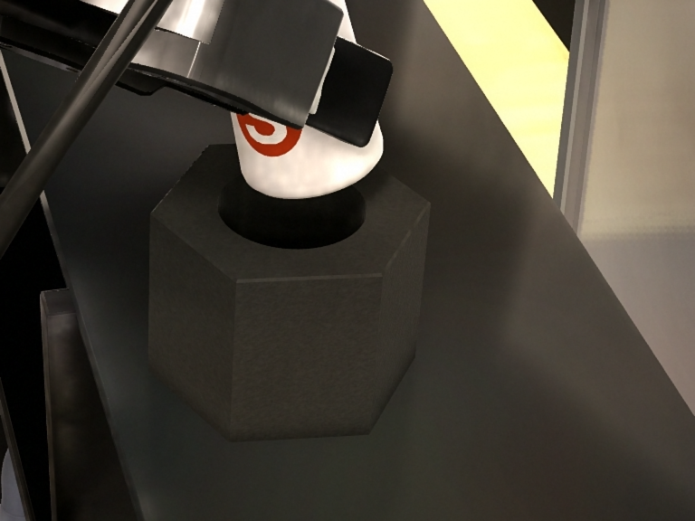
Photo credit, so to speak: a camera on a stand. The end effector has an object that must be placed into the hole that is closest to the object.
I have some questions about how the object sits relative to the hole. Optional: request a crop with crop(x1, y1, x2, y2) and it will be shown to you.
crop(150, 60, 530, 440)
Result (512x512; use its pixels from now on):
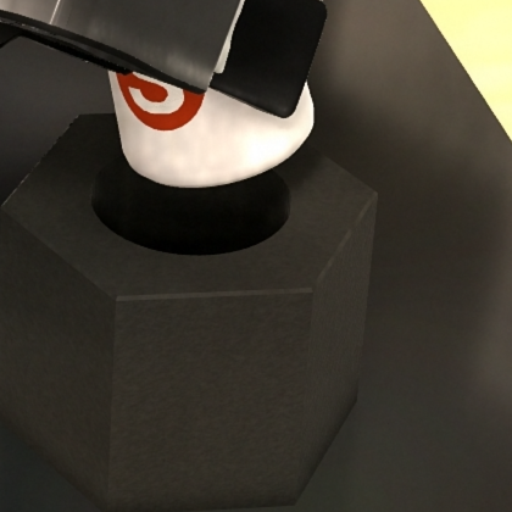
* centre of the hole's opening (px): [191, 197]
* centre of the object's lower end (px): [222, 145]
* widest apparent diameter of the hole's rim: 202 px
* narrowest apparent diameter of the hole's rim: 111 px
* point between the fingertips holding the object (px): [227, 33]
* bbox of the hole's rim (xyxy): [90, 143, 291, 255]
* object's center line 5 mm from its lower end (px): [216, 120]
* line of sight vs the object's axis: 63 degrees
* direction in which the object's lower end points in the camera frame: [0.19, 0.84, 0.50]
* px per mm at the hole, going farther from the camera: 3.1
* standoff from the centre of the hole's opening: 9.7 mm
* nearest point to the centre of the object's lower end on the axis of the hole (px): [193, 152]
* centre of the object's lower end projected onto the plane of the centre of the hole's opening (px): [219, 190]

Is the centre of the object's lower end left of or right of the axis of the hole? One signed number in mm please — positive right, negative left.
5.0

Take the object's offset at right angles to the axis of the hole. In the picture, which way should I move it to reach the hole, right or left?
left

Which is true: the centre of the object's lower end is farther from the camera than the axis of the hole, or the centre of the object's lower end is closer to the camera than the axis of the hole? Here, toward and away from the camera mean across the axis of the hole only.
farther

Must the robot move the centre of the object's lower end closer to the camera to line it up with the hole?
yes

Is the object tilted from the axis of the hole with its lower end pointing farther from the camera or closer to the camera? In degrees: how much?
4 degrees closer
